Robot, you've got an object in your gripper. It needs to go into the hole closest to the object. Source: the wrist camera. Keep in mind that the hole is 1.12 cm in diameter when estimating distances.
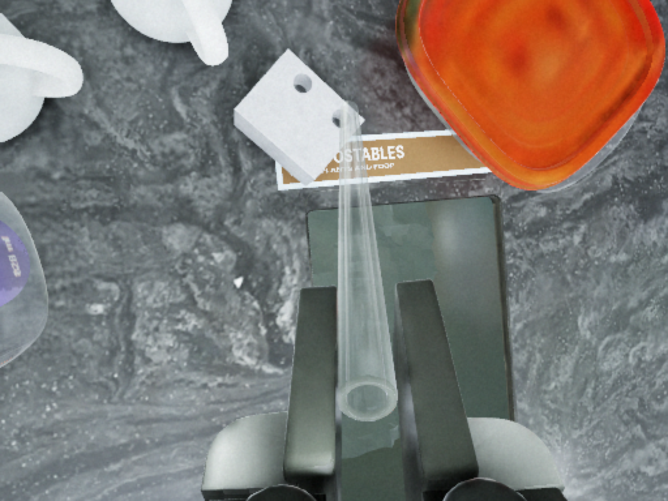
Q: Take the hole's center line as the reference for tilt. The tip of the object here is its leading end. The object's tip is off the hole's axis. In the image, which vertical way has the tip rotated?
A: Up
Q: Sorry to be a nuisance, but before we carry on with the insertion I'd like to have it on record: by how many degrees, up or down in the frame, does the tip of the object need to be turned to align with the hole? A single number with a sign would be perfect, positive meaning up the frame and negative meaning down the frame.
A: -27.7°
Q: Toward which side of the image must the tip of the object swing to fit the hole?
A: Left
